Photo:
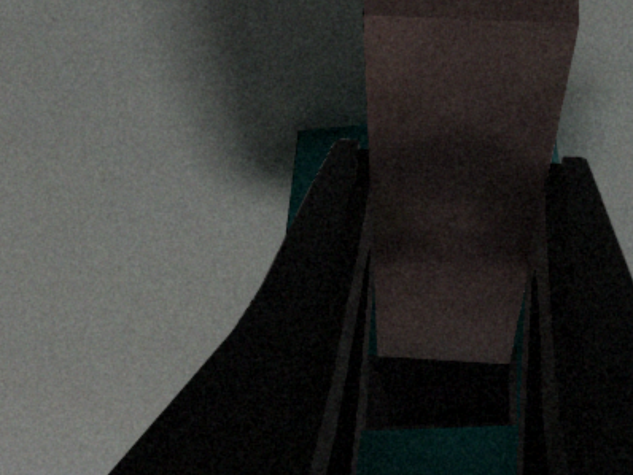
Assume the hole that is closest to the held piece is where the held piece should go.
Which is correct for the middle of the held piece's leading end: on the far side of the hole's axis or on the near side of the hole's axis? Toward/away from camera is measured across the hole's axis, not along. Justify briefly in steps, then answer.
Leading end at [444, 333], hole at [437, 389]
Gap along the axis ≈ 14.3 mm
Pushed straight in, it lands at [459, 376]
Its miss has a component of 4.8 px to the far side
Scale that way ≈ 5.51 px/mm
Offset = 4.8 / 5.51 = 0.9 mm
=> far side
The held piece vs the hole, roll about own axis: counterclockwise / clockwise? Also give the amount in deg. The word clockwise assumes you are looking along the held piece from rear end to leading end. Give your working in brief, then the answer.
Across its leading end, its midline runs from [379, 329] to [509, 337]
Matched to the hole, that would run from [379, 330] to [509, 335]
So it's rolled about 2° clockwise
=> clockwise, 2°
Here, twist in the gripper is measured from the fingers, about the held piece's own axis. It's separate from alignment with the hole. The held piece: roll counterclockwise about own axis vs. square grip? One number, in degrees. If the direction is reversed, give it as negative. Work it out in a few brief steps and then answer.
Across its leading end, its midline runs from [379, 329] to [509, 337]
Square in the fingers, that would run from [379, 328] to [509, 337]
So it's rolled about 1° counterclockwise
=> +1
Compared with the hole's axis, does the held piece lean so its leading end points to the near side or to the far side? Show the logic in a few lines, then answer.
Leading end at [444, 333]
50 mm back along its center line: [459, 143]
If it were straight, that would be at [371, 122]
The difference has a component of 43.4 px to the near side
At about 6.67 px/mm, that's 43.4 / 6.67 = 6.5 mm
Its rear end leans asin(6.5 / 50) = 7° that way, so its leading end points to the far side
=> far side
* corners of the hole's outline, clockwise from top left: [370, 358], [509, 351], [509, 421], [365, 427]
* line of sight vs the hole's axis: 28°
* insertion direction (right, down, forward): [0.23, 0.54, 0.81]
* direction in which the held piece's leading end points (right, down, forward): [0.03, 0.48, 0.87]
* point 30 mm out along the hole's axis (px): [400, 293]
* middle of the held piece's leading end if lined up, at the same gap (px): [421, 346]
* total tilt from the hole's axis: 12°
